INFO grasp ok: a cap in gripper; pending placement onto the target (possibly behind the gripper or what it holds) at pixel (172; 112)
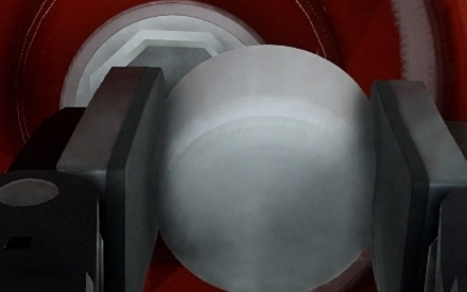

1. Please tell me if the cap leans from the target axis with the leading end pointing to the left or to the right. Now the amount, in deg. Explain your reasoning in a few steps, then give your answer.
Leading end at (268, 151)
10 mm back along its center line: (267, 187)
If it were straight, that would be at (275, 154)
The difference has a component of 6.6 px to the left
At about 7.62 px/mm, that's 6.6 / 7.62 = 0.9 mm
Its back end leans asin(0.9 / 10) = 5° that way, so its leading end points to the right
Answer: right, 5 deg
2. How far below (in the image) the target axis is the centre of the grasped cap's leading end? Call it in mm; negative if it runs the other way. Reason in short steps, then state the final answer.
Leading end at (268, 151), target at (172, 112)
Gap along the axis ≈ 9.9 mm
Pushed straight on, it lands at (261, 149)
Its miss has a component of 36.8 px toward the bottom of the picture
Scale that way ≈ 6.62 px/mm
Offset = 36.8 / 6.62 = 5.6 mm
Answer: 5.6
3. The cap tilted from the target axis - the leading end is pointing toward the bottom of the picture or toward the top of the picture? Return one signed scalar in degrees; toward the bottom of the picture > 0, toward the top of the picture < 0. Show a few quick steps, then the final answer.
Leading end at (268, 151)
10 mm back along its center line: (267, 187)
If it were straight, that would be at (275, 154)
The difference has a component of 33.1 px toward the bottom of the picture
At about 7.64 px/mm, that's 33.1 / 7.64 = 4.3 mm
Its back end leans asin(4.3 / 10) = 25° that way, so its leading end points toward the top of the picture
Answer: -25
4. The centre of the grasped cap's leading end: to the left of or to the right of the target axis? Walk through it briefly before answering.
Leading end at (268, 151), target at (172, 112)
Gap along the axis ≈ 9.9 mm
Pushed straight on, it lands at (261, 149)
Its miss has a component of 89.5 px to the right
Scale that way ≈ 6.66 px/mm
Offset = 89.5 / 6.66 = 13.4 mm
Answer: right
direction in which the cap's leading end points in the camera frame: [-0.05, -0.47, 0.88]
